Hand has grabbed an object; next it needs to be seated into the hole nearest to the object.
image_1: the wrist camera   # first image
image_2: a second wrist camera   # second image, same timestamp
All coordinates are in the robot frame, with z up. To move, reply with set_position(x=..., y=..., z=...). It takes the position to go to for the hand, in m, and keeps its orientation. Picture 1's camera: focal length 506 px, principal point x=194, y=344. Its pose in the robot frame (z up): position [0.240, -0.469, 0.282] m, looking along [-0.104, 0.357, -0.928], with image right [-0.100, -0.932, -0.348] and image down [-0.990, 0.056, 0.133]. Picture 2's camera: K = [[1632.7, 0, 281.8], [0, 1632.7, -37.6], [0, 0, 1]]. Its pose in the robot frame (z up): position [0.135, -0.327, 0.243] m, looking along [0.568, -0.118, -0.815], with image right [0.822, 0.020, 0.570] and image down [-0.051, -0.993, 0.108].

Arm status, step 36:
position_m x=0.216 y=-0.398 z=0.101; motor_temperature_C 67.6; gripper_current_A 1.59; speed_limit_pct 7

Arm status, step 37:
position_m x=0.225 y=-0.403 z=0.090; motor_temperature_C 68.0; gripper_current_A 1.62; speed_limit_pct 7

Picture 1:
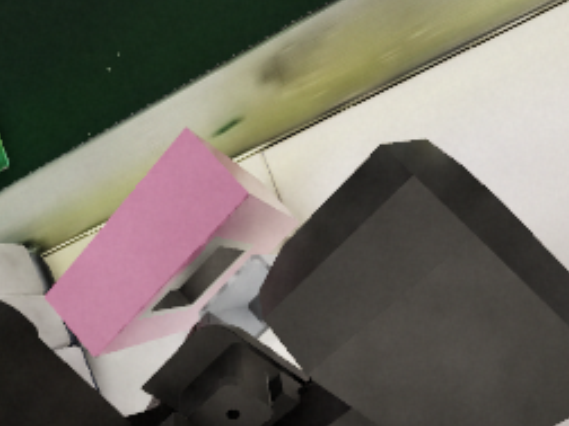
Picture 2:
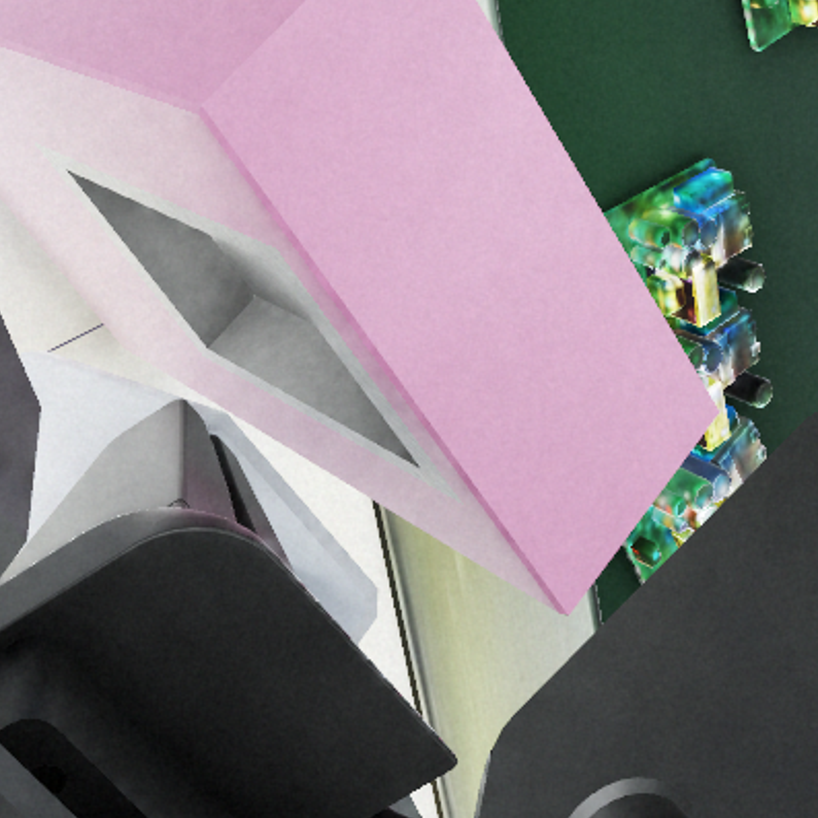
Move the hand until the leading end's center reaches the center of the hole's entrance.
set_position(x=0.228, y=-0.383, z=0.092)
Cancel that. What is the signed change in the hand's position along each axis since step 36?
x=0.009 y=-0.005 z=-0.011
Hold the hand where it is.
set_position(x=0.225, y=-0.403, z=0.090)
